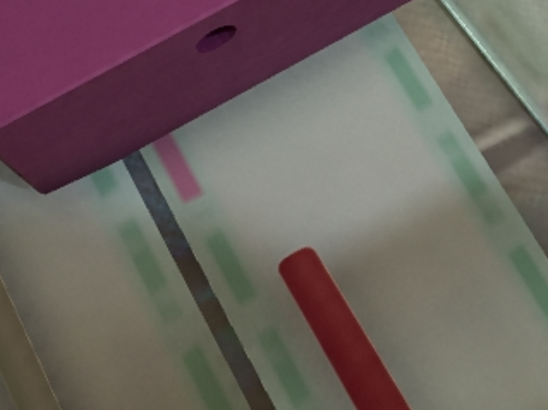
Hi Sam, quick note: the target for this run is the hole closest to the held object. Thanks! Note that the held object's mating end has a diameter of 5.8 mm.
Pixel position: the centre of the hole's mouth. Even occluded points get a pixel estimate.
(216, 39)
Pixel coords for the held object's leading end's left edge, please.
(275, 266)
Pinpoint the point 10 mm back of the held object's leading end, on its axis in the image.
(334, 324)
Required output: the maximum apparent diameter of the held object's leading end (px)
43
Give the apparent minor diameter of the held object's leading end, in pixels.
8
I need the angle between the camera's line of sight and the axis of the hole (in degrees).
68
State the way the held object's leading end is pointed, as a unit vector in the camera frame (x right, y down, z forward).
[-0.50, -0.81, 0.29]
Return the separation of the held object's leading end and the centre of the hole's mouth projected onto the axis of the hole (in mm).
32
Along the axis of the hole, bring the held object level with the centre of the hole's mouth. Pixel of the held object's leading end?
(179, 53)
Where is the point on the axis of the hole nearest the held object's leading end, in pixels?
(330, 237)
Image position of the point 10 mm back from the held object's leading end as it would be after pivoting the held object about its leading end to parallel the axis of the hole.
(332, 324)
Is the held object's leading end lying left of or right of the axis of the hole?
Left
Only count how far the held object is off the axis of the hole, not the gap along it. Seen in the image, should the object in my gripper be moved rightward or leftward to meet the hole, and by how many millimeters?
Rightward, 5 mm
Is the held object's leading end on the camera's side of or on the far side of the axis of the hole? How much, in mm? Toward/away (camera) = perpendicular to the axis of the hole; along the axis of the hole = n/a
2 mm to the camera's side
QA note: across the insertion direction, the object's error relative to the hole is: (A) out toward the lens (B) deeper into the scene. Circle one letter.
A
